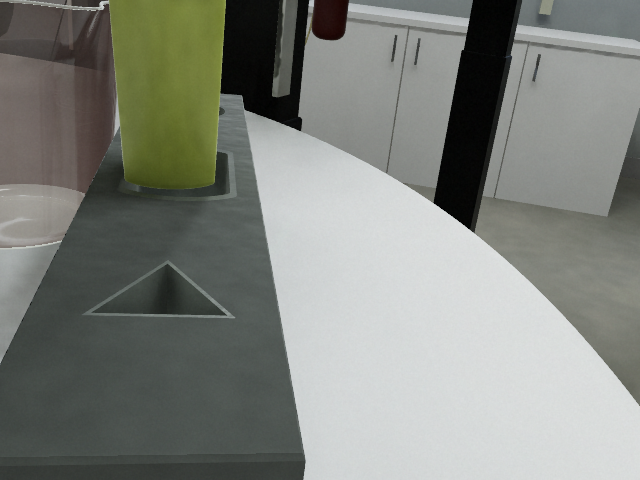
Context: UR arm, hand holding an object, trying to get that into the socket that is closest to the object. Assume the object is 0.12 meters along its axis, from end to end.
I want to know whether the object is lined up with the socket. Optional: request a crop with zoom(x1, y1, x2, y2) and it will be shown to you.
zoom(0, 0, 310, 310)
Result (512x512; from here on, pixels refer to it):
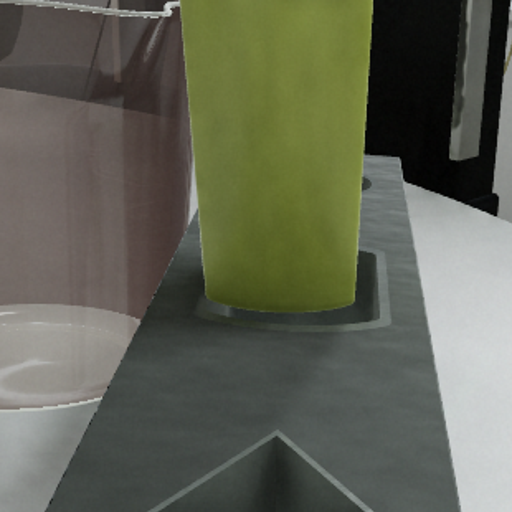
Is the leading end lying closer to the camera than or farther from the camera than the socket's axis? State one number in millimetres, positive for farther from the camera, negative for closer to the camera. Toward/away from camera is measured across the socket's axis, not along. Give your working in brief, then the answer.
Leading end at [285, 277], socket at [299, 279]
Gap along the axis ≈ 1.2 mm
Pushed straight in, it lands at [285, 284]
Its miss has a component of 5.6 px closer to the camera
Scale that way ≈ 1.94 px/mm
Offset = 5.6 / 1.94 = 2.9 mm
Final answer: -2.9
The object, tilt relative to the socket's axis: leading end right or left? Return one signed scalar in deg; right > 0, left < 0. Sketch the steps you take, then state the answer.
Leading end at [285, 277]
30 mm back along its center line: [284, 88]
If it were straight, that would be at [289, 87]
The difference has a component of 4.9 px left
At about 6.83 px/mm, that's 4.9 / 6.83 = 0.7 mm
Its top leans asin(0.7 / 30) = 1° that way, so its leading end points right
Final answer: 1
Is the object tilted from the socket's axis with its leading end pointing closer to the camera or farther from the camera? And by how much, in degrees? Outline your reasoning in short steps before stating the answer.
If it were straight, the object would be seen about 72° from end-on
It's seen about 70° from end-on
Its top leans 72 - 70 = 2° closer to the camera, so its leading end points farther from the camera
Final answer: farther, 2 degrees
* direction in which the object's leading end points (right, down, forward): [-0.09, 0.90, 0.43]
